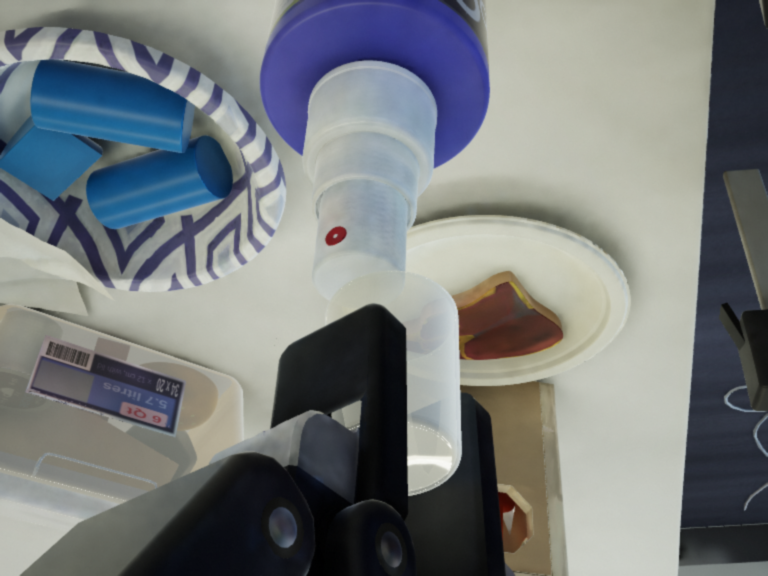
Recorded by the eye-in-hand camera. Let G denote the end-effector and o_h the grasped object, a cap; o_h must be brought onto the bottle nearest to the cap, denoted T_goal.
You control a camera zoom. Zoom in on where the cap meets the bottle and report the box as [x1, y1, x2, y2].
[220, 110, 530, 420]
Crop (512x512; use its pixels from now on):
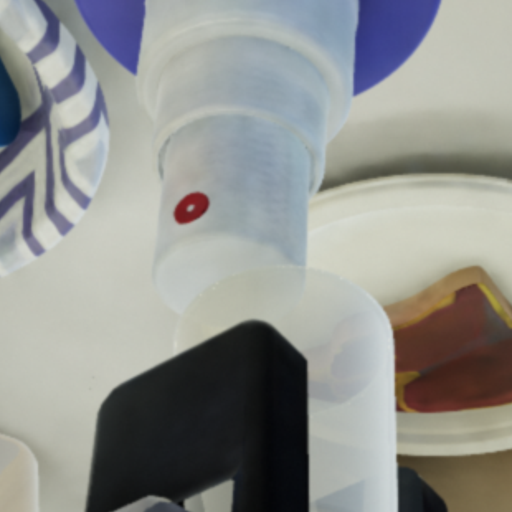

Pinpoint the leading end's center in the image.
(283, 346)

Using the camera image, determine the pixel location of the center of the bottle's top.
(227, 286)

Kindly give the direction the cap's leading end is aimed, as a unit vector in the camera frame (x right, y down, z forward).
[0.00, -0.68, 0.74]

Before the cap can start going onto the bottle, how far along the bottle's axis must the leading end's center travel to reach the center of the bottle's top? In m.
0.005 m

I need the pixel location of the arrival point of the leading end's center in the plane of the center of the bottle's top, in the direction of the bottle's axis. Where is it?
(285, 311)

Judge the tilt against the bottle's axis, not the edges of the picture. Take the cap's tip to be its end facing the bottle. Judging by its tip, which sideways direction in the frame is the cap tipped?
Left

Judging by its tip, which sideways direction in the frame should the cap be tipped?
Right

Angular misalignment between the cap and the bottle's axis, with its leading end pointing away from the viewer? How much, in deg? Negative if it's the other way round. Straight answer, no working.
10

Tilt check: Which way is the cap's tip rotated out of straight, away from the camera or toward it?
The tip is rotated 10° away from the camera.

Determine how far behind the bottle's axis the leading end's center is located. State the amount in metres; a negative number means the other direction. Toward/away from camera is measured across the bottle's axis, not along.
0.004

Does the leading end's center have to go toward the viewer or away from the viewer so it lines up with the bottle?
toward

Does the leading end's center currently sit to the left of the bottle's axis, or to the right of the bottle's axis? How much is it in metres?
0.007 m right
